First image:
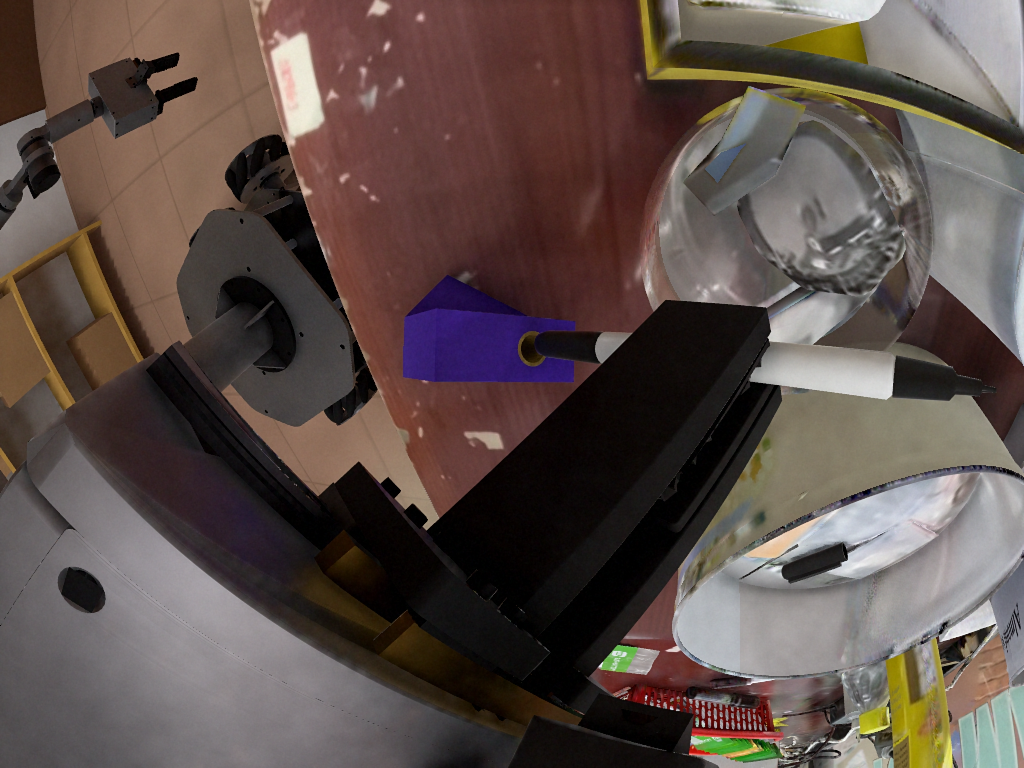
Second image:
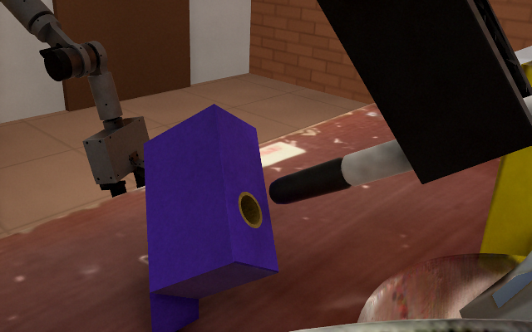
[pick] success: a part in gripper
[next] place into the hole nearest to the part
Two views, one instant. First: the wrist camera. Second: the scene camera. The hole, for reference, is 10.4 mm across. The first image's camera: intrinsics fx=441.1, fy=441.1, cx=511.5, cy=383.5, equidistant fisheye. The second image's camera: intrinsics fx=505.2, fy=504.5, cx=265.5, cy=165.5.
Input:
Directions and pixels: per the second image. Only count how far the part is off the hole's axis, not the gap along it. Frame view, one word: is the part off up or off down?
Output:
up
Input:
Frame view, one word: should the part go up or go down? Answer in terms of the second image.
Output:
down
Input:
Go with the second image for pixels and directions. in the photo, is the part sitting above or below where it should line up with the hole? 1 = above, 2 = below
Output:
1
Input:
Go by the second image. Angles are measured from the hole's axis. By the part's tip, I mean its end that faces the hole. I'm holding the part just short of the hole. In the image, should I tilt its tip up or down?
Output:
Down
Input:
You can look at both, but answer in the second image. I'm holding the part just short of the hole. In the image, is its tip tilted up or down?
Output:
Up
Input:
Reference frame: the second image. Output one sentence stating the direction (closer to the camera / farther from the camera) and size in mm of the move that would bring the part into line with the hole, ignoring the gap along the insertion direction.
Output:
Move it 2.7 mm closer to the camera.
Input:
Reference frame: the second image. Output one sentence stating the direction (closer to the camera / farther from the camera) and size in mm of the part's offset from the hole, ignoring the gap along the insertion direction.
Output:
The part is 2.7 mm farther from the camera.
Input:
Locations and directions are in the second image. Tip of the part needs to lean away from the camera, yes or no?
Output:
No
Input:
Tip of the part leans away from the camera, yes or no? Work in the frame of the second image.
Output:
Yes
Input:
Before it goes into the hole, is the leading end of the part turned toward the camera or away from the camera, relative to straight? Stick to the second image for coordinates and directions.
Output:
away
